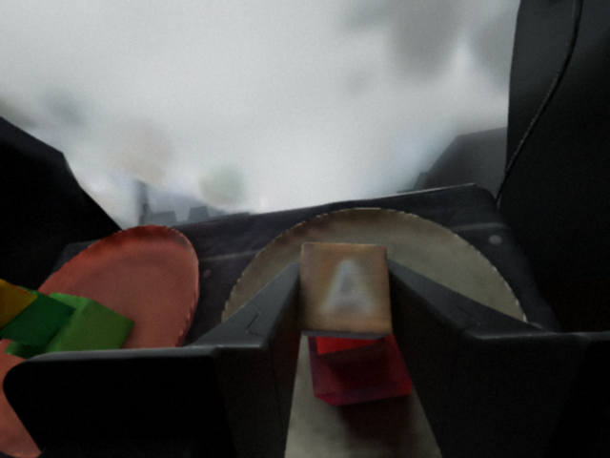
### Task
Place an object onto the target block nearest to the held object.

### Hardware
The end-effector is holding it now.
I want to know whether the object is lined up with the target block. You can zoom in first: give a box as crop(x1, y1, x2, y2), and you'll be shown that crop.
crop(260, 200, 450, 390)
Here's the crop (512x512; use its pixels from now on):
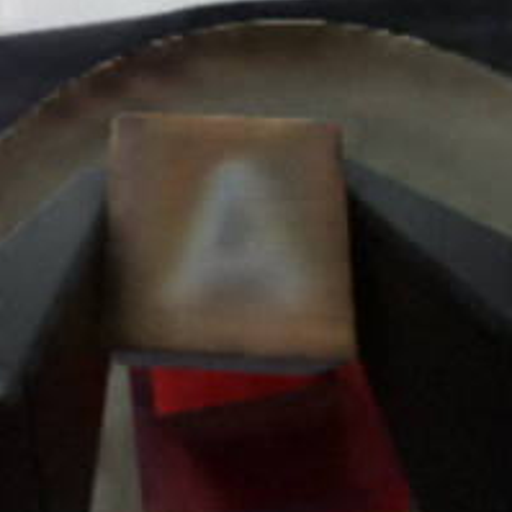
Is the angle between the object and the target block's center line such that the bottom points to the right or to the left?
left
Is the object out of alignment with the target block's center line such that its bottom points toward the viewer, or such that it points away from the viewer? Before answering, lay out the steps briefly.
Bottom at [212, 270]
20 mm back along its center line: [221, 242]
If it were straight, that would be at [189, 211]
The difference has a component of 38.0 px toward the viewer
At about 6.84 px/mm, that's 38.0 / 6.84 = 5.6 mm
Its top leans asin(5.6 / 20) = 16° that way, so its bottom points away from the viewer
Answer: away
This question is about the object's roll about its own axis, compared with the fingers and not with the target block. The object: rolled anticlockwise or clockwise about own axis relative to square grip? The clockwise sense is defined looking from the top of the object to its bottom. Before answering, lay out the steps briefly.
Across its bottom, its midline runs from [119, 266] to [308, 275]
Square in the fingers, that would run from [119, 274] to [307, 266]
So it's rolled about 5° clockwise
Answer: clockwise
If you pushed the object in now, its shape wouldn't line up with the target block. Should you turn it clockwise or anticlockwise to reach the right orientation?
Turn it anticlockwise.
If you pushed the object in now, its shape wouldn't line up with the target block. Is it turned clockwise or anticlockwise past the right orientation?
It's turned clockwise past it.
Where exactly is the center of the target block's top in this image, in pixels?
[227, 309]
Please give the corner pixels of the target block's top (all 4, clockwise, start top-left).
[133, 249], [292, 214], [340, 382], [155, 417]
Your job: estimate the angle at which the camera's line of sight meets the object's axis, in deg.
11°
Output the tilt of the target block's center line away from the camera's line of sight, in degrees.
22°
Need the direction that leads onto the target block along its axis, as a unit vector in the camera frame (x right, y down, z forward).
[0.25, 0.60, 0.76]
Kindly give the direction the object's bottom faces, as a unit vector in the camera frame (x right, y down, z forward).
[0.06, 0.42, 0.91]
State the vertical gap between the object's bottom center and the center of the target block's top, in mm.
16.9 mm
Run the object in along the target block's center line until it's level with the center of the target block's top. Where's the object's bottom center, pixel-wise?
[228, 309]
